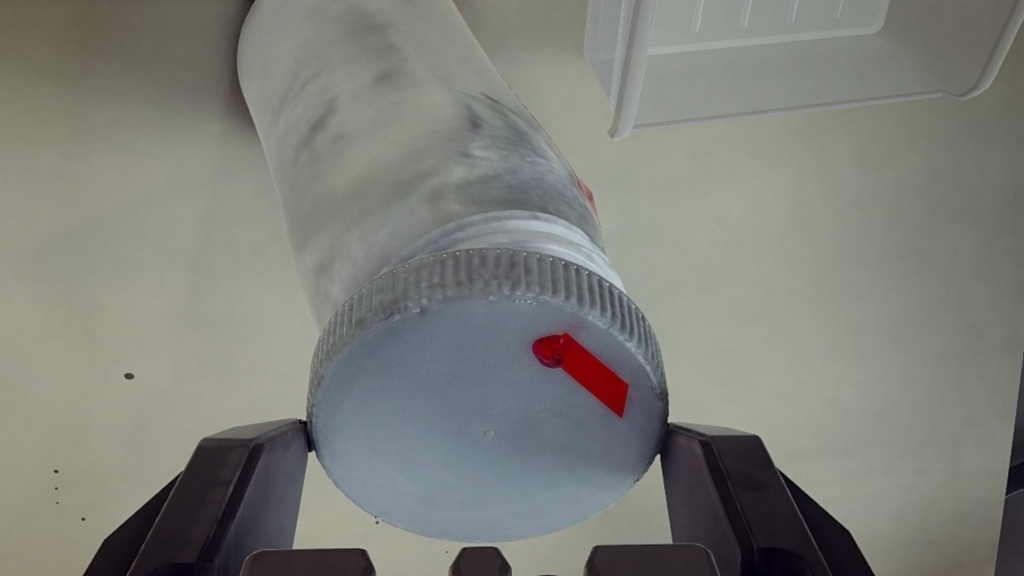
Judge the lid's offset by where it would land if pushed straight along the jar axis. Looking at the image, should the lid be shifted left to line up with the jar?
No
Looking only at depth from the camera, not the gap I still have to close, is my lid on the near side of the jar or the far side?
It's on the near side.
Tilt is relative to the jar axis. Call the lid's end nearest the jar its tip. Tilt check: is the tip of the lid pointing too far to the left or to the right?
right
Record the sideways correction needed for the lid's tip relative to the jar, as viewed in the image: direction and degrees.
Left, 16°
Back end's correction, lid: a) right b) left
a
